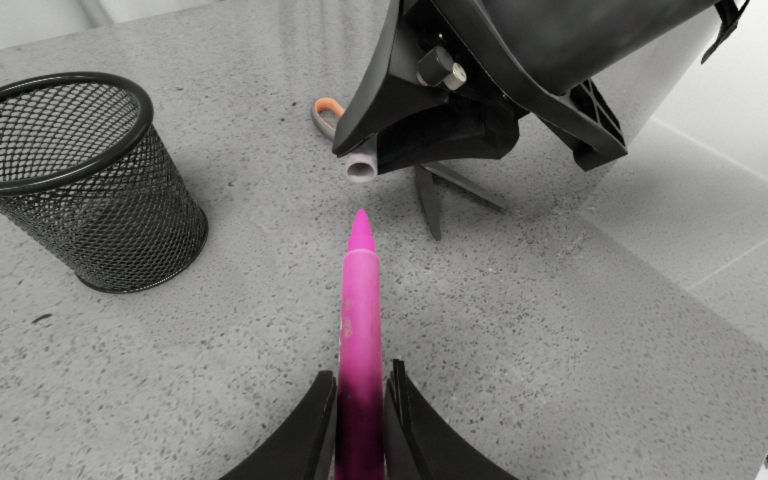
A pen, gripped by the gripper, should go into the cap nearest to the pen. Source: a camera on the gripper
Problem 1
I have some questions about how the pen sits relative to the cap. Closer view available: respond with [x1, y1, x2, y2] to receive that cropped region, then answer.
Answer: [330, 150, 460, 280]
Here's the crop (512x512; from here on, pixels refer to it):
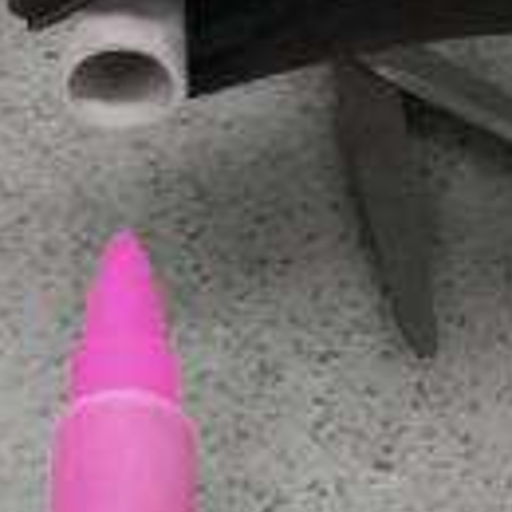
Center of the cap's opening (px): [121, 87]
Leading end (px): [123, 234]
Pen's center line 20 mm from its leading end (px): [122, 384]
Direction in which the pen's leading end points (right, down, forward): [-0.03, -0.84, 0.54]
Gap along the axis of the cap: 17.9 mm
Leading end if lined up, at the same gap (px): [120, 205]
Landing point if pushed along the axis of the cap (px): [124, 118]
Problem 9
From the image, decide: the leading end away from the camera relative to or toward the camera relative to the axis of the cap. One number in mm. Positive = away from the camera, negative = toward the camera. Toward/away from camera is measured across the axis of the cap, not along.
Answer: +5.2
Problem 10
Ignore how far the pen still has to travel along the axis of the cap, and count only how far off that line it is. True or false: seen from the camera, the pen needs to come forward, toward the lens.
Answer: True
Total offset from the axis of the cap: 5.2 mm
